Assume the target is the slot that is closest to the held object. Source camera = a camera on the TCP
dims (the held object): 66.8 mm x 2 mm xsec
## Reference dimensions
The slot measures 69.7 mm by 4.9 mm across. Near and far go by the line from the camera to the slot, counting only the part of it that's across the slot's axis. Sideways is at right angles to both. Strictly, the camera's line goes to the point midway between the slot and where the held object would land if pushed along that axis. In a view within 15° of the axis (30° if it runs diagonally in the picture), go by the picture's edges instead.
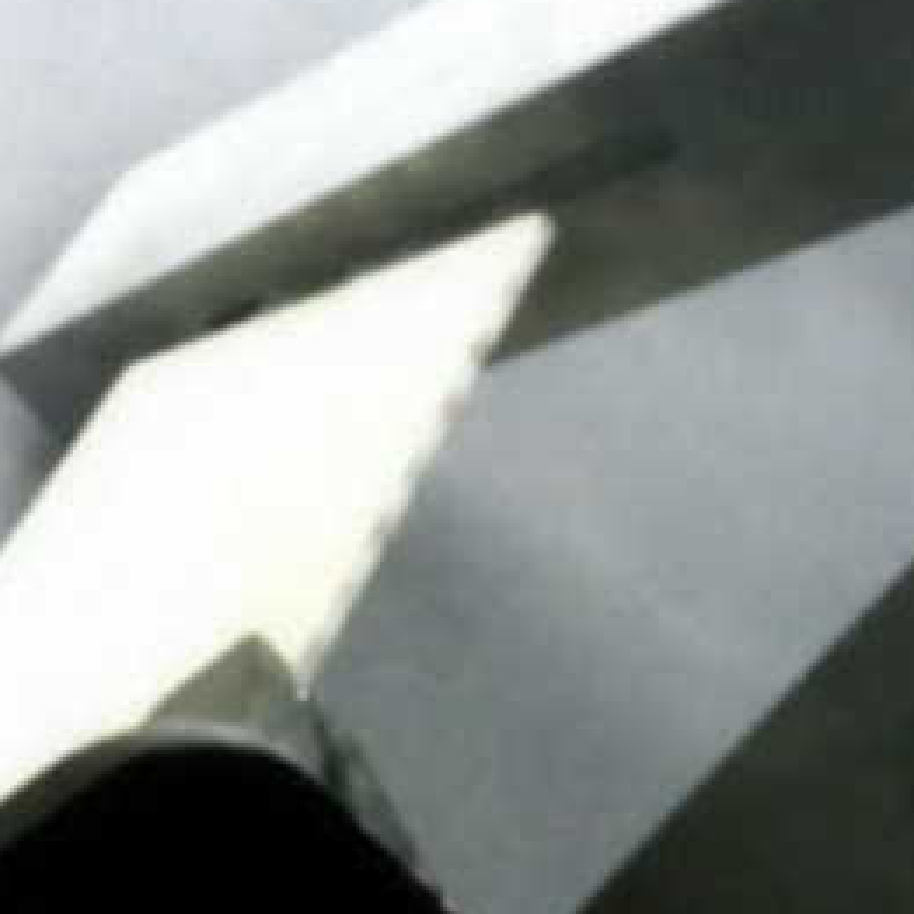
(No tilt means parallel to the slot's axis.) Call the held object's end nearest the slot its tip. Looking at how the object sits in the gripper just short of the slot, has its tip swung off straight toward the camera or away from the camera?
Its tip has swung 4° toward the camera.

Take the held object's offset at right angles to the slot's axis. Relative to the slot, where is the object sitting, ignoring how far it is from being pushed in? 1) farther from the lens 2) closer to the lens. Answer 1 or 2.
1

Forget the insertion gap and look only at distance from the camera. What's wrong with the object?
Too far from the camera.

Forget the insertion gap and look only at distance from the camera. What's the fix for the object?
Move it toward the camera.

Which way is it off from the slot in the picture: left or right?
Left

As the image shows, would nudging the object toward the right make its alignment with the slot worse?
No

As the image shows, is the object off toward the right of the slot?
No
